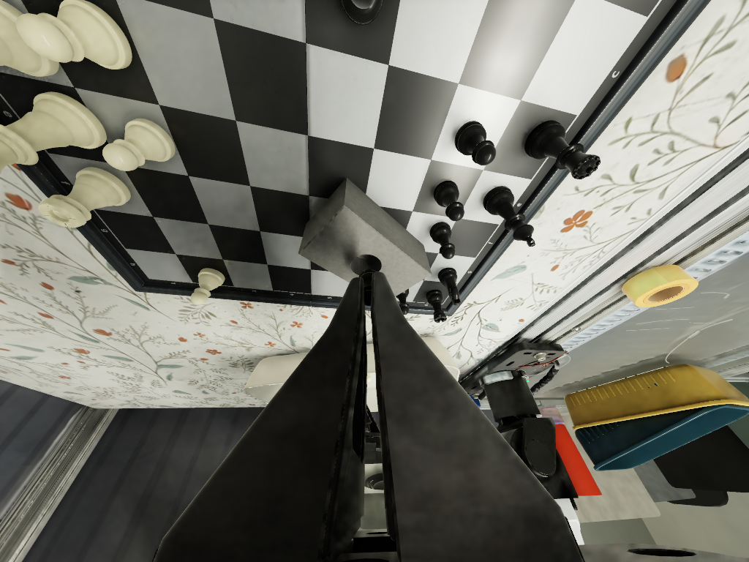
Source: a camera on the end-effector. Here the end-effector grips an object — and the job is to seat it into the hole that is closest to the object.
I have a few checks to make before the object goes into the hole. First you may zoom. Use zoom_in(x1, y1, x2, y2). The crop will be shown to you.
zoom_in(290, 250, 410, 370)
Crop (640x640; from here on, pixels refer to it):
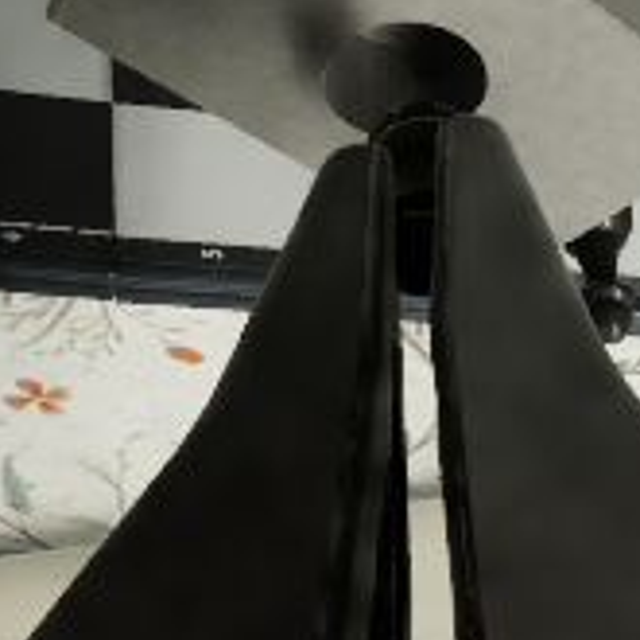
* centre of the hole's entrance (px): [405, 84]
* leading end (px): [426, 161]
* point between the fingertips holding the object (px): [421, 204]
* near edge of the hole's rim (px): [403, 21]
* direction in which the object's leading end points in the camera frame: [-0.01, -0.36, 0.93]
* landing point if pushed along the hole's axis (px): [424, 87]
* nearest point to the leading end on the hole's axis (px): [406, 158]
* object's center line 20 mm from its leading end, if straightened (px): [432, 342]

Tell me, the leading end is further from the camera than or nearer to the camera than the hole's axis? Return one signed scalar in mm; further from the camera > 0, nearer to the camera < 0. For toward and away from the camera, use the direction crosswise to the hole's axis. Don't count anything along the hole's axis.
0.5

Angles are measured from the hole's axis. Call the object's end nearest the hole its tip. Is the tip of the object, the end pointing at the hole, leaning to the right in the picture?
Yes

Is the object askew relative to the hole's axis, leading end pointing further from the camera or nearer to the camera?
further

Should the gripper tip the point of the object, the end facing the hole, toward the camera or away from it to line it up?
Toward the camera
